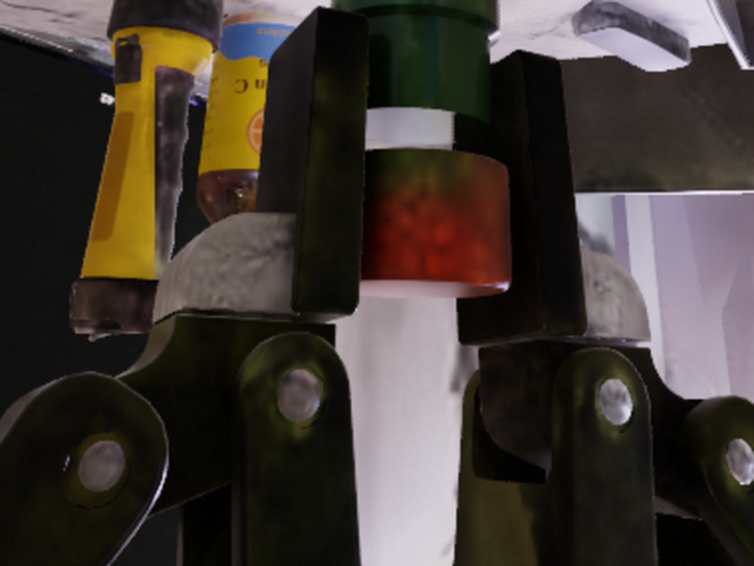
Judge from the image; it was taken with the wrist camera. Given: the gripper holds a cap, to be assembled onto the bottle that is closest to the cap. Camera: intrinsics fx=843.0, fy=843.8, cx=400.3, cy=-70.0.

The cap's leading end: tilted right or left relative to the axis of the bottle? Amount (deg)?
1 degree left

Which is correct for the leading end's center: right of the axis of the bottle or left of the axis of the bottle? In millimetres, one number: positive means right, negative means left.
0.4

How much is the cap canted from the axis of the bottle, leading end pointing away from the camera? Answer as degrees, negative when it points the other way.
2

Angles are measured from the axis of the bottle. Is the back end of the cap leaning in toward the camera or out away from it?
toward

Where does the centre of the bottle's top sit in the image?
[411, 128]

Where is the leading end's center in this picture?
[413, 169]

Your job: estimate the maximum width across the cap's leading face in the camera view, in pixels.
189

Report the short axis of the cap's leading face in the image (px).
42

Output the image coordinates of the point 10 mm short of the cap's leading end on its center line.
[412, 246]

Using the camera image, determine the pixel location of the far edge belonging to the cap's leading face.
[412, 188]

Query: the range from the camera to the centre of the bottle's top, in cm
12.3 cm

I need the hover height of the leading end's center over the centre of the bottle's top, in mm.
6.0

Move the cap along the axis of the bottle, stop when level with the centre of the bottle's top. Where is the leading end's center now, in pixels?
[414, 125]

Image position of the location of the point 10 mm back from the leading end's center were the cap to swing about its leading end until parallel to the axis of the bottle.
[410, 246]
